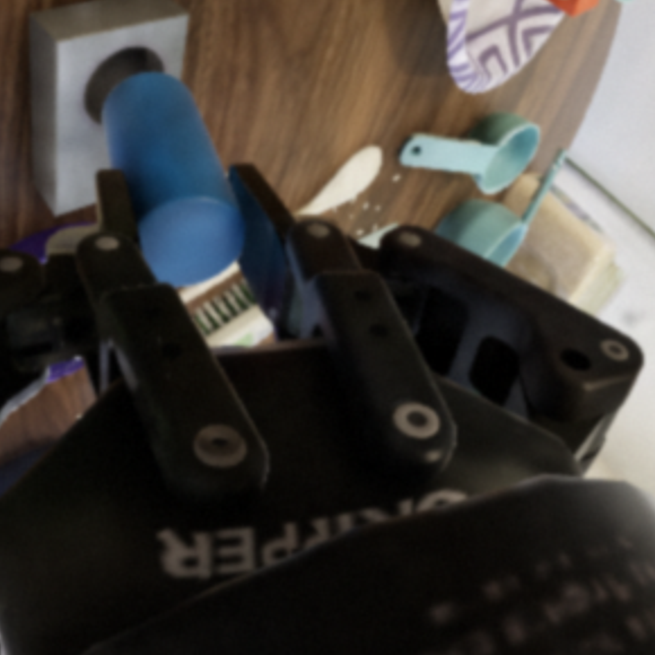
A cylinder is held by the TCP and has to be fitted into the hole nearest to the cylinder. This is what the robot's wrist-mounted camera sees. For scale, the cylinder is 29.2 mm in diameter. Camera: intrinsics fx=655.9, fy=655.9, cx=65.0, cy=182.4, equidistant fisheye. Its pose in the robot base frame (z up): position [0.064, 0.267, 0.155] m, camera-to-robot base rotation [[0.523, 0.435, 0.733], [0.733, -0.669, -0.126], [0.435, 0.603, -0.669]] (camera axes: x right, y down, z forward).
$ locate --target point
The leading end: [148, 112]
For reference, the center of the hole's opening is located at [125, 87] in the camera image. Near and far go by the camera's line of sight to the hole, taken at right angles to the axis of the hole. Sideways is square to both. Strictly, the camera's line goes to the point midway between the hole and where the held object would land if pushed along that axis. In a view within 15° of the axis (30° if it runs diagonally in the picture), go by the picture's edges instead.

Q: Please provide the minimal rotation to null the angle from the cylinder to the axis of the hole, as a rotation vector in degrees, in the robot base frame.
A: [-16, 17, 0]

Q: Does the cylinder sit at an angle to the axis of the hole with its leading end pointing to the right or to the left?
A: right

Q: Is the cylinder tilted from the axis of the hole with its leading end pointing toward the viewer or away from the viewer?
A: away

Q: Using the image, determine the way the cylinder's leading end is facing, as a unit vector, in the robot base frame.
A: [0.29, 0.26, -0.92]

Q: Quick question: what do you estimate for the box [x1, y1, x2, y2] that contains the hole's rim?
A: [83, 46, 164, 126]

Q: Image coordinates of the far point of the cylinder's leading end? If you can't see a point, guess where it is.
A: [173, 143]

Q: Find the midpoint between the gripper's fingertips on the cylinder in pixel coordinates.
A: [173, 201]

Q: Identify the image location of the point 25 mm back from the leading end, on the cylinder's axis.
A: [162, 159]

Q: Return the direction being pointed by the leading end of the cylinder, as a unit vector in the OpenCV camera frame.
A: [-0.06, -0.61, 0.79]

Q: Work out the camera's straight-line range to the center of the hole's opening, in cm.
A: 21.2 cm

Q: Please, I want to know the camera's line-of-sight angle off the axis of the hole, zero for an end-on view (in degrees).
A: 45

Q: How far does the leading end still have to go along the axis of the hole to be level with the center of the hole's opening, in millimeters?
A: 14.5 mm

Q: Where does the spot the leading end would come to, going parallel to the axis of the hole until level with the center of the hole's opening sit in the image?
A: [124, 88]

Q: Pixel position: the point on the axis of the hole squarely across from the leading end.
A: [148, 111]
